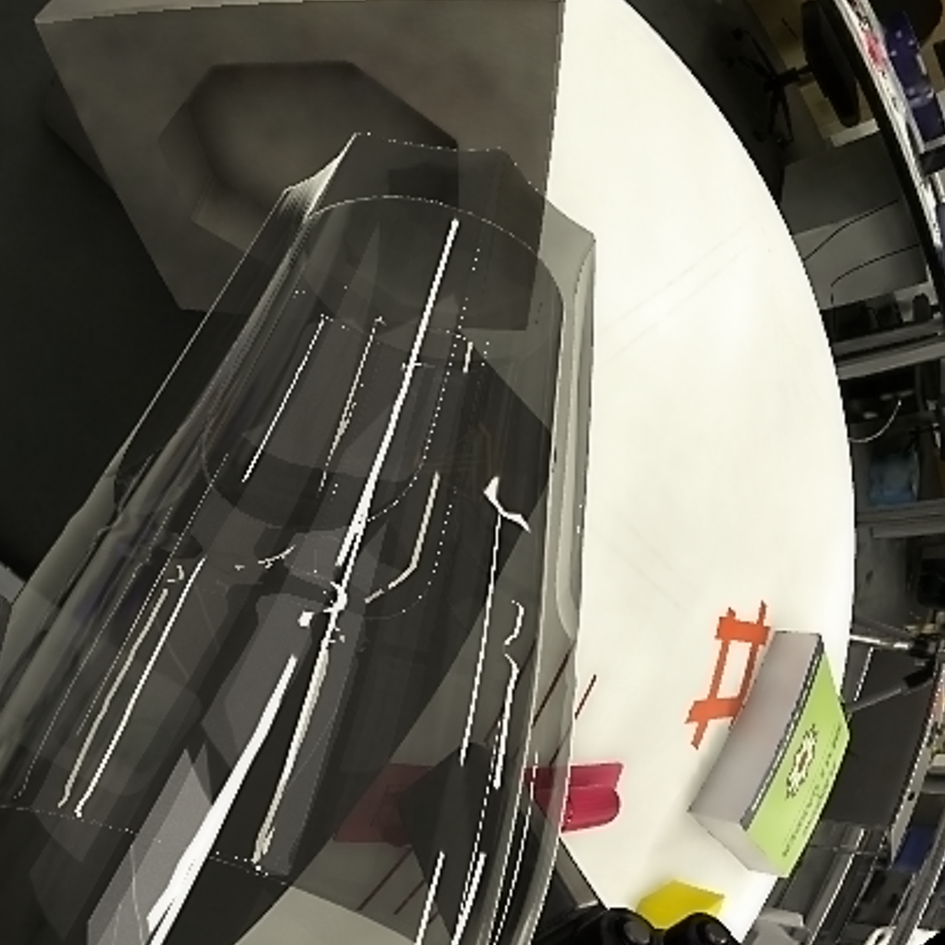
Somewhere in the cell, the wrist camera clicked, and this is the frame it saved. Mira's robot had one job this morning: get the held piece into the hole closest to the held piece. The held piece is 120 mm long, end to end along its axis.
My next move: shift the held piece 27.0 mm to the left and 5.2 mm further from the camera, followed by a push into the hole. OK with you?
Not yet. Swing the held piece's back end 9 degrees to the right, pivoting on its leading end. Then make that move, and slide it straight in.

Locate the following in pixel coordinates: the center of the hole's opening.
(308, 185)

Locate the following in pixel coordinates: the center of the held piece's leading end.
(436, 251)

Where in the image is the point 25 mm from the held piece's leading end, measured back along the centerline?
(400, 366)

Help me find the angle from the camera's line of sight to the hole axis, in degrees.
48

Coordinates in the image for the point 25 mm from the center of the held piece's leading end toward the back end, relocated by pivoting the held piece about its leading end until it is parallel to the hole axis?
(424, 370)

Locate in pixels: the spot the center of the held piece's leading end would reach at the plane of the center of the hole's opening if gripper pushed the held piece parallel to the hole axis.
(442, 193)
